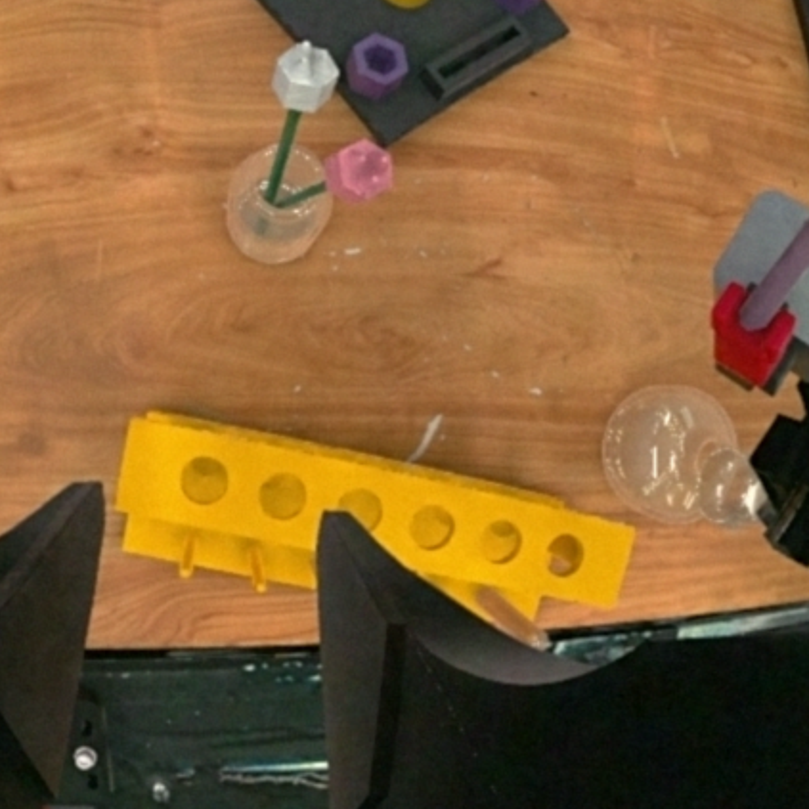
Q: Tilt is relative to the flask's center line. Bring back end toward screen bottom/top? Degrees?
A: Toward screen top, 3°
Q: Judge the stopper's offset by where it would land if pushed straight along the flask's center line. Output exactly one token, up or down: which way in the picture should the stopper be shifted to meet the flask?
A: up
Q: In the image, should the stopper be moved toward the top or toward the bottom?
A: Top
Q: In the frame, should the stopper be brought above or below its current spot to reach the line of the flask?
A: Above
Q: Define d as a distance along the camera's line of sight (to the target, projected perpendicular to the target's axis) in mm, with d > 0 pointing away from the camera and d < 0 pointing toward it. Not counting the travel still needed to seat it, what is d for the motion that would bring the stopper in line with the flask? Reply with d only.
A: 3.3
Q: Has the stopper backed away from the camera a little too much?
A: No
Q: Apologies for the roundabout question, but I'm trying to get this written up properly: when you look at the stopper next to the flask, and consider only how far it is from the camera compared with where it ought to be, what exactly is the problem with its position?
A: It's too close to the camera
